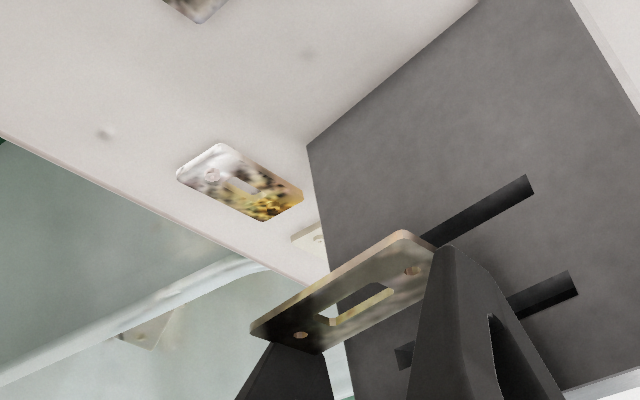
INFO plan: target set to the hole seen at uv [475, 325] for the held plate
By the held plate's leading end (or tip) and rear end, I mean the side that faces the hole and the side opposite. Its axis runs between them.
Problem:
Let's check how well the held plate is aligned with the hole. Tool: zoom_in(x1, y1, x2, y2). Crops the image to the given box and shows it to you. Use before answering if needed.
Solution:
zoom_in(240, 20, 620, 400)
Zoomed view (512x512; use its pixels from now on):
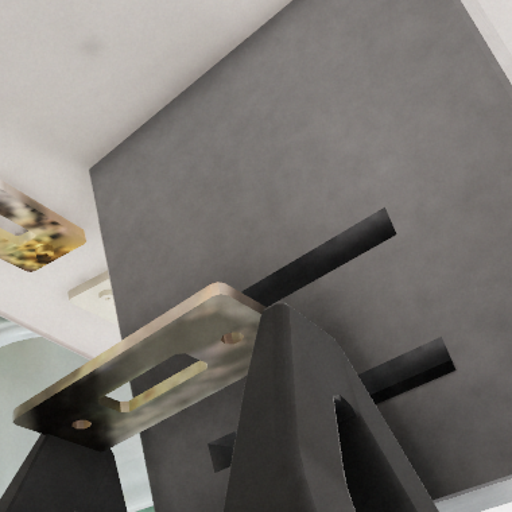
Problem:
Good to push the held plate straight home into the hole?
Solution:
Not yet. Tilt the held plate's rear end 9 degrees toward the bottom of the picture and 4 degrees toward the viewer, pivoting on its leading end. Shift the held plate 2 mm toward the top of the picture and 9 mm toward the viewer. Then push it straight in.
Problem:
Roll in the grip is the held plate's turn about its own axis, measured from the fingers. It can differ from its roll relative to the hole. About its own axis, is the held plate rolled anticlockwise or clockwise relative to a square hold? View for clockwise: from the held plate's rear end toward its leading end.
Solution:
Anticlockwise
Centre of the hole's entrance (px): x=317, y=411
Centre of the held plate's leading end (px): x=194, y=397
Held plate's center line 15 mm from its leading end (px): x=129, y=369
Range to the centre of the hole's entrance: 14.1 cm
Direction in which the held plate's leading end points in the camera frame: [0.73, 0.40, 0.56]
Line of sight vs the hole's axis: 33 degrees
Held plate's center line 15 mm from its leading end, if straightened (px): x=129, y=385
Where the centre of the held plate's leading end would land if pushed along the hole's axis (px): x=271, y=412
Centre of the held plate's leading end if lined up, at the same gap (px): x=241, y=395
